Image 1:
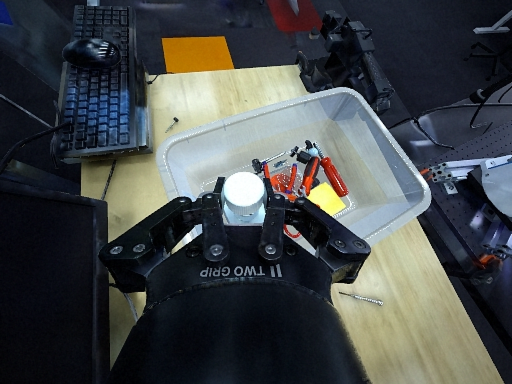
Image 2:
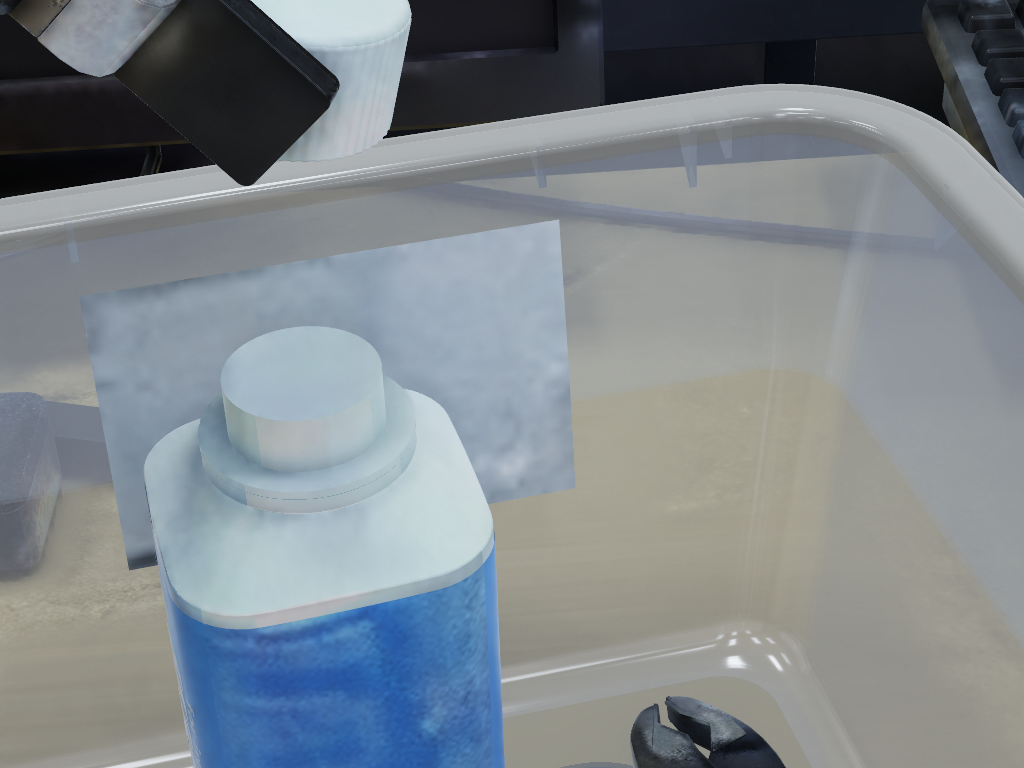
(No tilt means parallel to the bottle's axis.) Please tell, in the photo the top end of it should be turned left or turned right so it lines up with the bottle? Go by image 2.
left
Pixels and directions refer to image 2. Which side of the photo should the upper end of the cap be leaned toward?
The left.
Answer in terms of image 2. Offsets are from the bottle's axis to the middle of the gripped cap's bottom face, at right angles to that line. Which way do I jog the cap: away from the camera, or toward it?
toward
